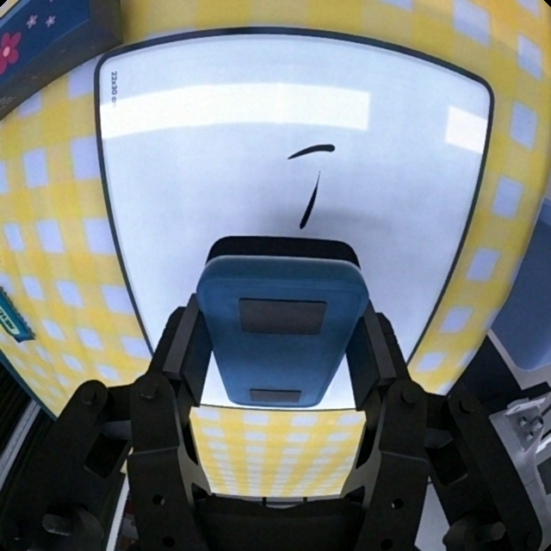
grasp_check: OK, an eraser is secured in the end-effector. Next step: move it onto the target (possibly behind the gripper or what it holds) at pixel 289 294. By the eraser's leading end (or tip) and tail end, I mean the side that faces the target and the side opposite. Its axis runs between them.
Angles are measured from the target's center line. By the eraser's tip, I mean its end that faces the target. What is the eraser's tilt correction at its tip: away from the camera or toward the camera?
The tip needs 11° away from the camera.

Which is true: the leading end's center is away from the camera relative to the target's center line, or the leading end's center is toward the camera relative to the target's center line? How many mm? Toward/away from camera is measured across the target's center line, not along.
8.5 mm toward

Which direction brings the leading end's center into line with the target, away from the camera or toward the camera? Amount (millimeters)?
8.5 mm away

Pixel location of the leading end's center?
(278, 329)

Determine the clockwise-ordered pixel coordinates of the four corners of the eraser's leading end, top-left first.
(207, 233), (360, 239), (315, 377), (234, 374)

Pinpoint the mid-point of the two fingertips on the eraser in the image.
(280, 319)

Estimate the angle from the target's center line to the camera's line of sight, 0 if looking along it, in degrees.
37

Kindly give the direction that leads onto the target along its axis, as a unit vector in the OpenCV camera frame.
[0.02, -0.54, 0.84]

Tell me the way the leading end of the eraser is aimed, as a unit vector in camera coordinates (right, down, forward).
[0.03, -0.68, 0.73]

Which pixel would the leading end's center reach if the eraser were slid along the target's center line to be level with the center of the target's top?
(278, 283)
